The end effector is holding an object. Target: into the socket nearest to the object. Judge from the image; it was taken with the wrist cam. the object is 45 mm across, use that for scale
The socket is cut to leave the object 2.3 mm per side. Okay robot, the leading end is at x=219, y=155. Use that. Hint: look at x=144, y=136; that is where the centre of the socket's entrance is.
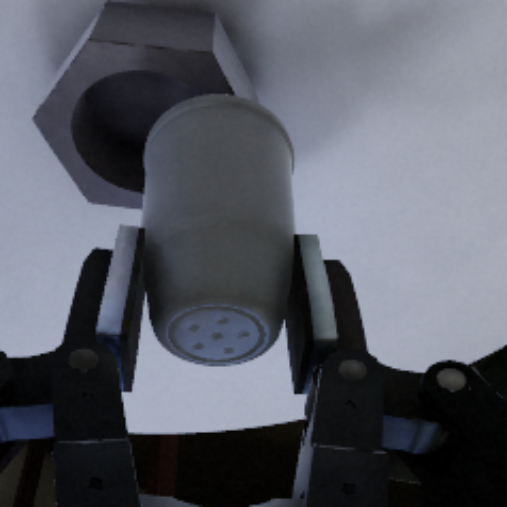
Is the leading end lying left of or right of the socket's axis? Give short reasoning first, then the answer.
Leading end at x=219, y=155, socket at x=144, y=136
Gap along the axis ≈ 14.1 mm
Pushed straight in, it lands at x=219, y=130
Its miss has a component of 73.8 px right
Scale that way ≈ 3.08 px/mm
Offset = 73.8 / 3.08 = 24.0 mm
Answer: Right

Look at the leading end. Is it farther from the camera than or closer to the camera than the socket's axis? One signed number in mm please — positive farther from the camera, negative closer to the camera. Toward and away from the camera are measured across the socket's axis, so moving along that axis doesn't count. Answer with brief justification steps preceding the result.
Leading end at x=219, y=155, socket at x=144, y=136
Gap along the axis ≈ 14.1 mm
Pushed straight in, it lands at x=219, y=130
Its miss has a component of 15.1 px closer to the camera
Scale that way ≈ 2.49 px/mm
Offset = 15.1 / 2.49 = 6.1 mm
Answer: -6.1

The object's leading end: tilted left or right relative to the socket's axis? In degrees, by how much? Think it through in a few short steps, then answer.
Leading end at x=219, y=155
50 mm back along its center line: x=217, y=269
If it were straight, that would be at x=216, y=273
The difference has a component of 0.4 px right
At about 4.22 px/mm, that's 0.4 / 4.22 = 0.1 mm
Its back end leans asin(0.1 / 50) = 0° that way
Answer: 0°

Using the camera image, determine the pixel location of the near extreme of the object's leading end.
x=229, y=92

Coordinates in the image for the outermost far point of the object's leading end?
x=210, y=211

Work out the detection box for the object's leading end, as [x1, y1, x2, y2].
[145, 92, 293, 211]

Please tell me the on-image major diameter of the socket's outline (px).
151

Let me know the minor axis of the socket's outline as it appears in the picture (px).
121

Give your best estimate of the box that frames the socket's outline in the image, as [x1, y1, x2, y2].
[71, 70, 220, 193]

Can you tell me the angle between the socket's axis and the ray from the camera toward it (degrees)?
35
